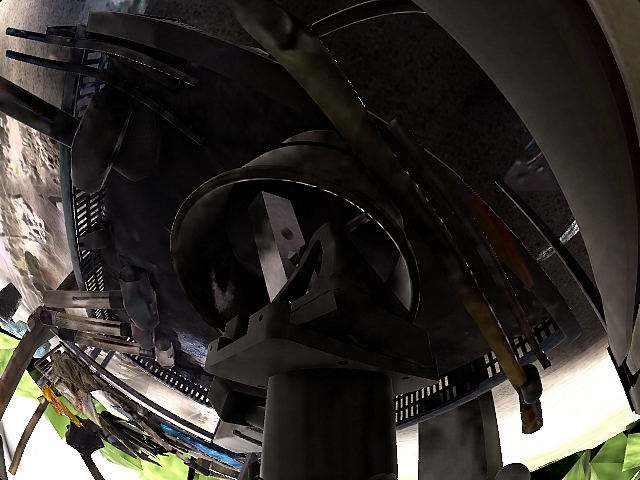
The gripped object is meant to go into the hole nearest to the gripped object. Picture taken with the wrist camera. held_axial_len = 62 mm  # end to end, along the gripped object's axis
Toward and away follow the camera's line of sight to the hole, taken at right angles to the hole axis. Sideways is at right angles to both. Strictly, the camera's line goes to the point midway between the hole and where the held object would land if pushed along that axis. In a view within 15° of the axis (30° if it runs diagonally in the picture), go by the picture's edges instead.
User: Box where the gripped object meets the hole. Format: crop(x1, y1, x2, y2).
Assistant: crop(260, 190, 360, 290)
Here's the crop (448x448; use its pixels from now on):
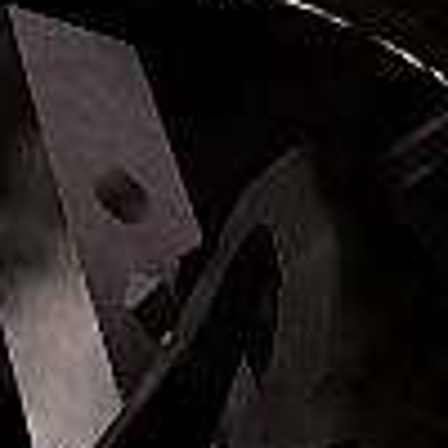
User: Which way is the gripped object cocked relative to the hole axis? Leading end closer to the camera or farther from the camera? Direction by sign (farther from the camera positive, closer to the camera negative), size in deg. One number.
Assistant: 12
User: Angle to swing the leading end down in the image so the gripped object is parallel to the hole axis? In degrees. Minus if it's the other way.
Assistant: 7
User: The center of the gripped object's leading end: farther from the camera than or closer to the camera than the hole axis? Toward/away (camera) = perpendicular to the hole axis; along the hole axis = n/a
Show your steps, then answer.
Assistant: Leading end at (201, 287), hole at (158, 309)
Gap along the axis ≈ 4.7 mm
Pushed straight in, it lands at (183, 302)
Its miss has a component of 23.0 px farther from the camera
Scale that way ≈ 3.67 px/mm
Offset = 23.0 / 3.67 = 6.3 mm
=> farther
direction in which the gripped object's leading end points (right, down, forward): [-0.63, 0.39, 0.67]
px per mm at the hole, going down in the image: 6.3
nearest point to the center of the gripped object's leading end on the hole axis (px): (176, 293)
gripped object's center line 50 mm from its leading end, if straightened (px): (420, 95)
